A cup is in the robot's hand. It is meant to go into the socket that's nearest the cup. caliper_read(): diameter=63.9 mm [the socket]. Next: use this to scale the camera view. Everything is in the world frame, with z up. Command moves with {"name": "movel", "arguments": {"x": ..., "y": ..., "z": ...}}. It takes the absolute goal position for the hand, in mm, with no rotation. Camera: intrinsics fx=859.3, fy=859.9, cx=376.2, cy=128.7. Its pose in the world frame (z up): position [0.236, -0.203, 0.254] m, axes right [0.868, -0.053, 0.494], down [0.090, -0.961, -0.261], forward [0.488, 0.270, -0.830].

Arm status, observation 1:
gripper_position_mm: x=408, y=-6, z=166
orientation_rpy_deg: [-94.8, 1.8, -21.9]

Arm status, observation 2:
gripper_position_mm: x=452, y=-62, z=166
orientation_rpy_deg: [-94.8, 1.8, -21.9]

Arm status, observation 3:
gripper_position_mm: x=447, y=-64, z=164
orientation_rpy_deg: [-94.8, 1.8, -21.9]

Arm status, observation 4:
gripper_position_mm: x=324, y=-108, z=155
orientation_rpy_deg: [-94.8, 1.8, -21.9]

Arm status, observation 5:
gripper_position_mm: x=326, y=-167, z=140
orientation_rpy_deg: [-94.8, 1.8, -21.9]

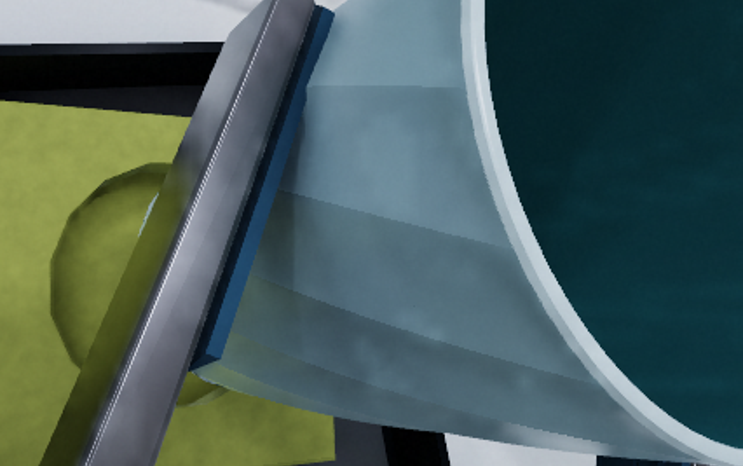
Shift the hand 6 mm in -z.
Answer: {"name": "movel", "arguments": {"x": 326, "y": -167, "z": 134}}

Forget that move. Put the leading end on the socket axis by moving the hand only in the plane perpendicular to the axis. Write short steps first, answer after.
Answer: Now at x=326, y=-167, z=140
Move by x=-10, y=-1, z=0
x: 326 - 10 = 316
y: -167 - 1 = -168
z: 140 + 0 = 140
So: {"name": "movel", "arguments": {"x": 316, "y": -168, "z": 140}}

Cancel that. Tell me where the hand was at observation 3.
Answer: x=447, y=-64, z=164
